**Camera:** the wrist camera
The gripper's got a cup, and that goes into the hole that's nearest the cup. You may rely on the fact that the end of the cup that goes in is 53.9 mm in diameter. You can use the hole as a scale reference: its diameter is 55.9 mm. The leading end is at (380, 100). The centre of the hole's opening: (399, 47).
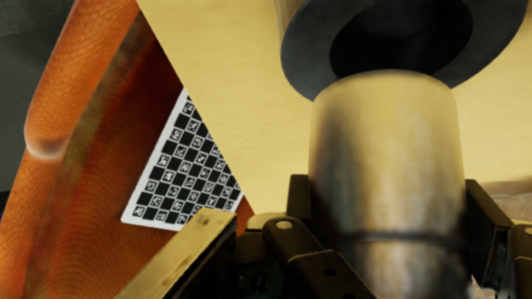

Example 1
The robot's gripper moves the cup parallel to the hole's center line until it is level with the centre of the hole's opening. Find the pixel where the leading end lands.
(370, 53)
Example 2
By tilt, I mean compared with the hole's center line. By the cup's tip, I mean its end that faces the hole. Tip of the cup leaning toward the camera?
Yes
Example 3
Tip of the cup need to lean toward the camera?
No
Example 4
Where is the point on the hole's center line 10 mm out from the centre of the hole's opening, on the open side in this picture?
(404, 67)
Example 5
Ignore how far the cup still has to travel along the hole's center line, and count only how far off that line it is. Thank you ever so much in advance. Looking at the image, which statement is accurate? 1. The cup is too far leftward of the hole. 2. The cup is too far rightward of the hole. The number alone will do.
1
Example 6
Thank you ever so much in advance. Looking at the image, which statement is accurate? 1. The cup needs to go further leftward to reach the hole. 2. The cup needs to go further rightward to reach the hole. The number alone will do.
2
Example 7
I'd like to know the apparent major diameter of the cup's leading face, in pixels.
133
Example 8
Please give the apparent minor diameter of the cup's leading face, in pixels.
60
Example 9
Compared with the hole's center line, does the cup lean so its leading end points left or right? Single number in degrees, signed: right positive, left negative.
+9.7
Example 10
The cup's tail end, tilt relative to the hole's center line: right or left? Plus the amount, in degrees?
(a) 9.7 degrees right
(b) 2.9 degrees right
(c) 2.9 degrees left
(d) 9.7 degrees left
d
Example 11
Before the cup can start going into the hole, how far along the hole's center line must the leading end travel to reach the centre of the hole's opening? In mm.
22.4 mm
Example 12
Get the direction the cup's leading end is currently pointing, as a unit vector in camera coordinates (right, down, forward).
[0.03, -0.95, 0.30]
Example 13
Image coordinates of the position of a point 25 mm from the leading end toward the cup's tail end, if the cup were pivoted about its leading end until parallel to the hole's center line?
(394, 159)
